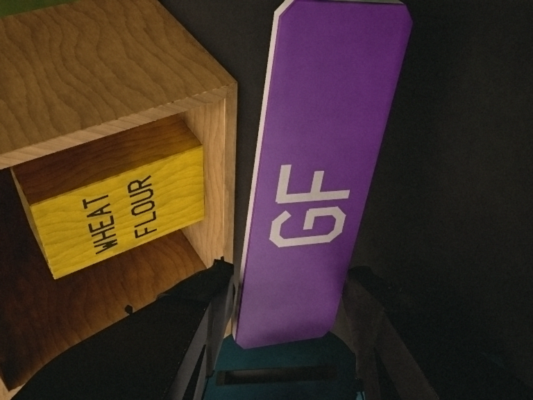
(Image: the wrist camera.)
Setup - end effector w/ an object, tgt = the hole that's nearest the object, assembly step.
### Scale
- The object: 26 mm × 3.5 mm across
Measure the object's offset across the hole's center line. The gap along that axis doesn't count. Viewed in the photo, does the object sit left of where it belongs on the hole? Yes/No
No

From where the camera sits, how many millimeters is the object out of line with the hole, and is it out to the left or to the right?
3 mm, to the right

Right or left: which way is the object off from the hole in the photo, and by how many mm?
Right, 3 mm

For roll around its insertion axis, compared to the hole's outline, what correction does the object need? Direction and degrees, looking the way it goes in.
Clockwise 20°

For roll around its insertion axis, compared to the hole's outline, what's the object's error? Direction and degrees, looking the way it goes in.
Counterclockwise 20°

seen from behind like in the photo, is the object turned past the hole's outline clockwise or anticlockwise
anticlockwise

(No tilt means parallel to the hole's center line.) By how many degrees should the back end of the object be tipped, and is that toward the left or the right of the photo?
13°, toward the left.

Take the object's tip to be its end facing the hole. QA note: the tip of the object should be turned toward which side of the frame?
Right

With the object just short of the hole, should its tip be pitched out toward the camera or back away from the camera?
Out toward the camera

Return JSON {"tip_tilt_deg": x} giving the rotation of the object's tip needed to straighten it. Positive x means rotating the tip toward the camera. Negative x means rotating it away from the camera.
{"tip_tilt_deg": 4}

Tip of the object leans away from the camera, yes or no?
Yes

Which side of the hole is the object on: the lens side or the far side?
the far side

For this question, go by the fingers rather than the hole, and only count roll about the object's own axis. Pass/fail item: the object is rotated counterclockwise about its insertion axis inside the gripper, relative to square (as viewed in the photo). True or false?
True

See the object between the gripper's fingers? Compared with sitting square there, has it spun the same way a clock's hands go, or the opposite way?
It has spun the opposite way to a clock's hands, by 21°.

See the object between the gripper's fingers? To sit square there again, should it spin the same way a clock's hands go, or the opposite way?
It should spin the same way as a clock's hands, by 21°.
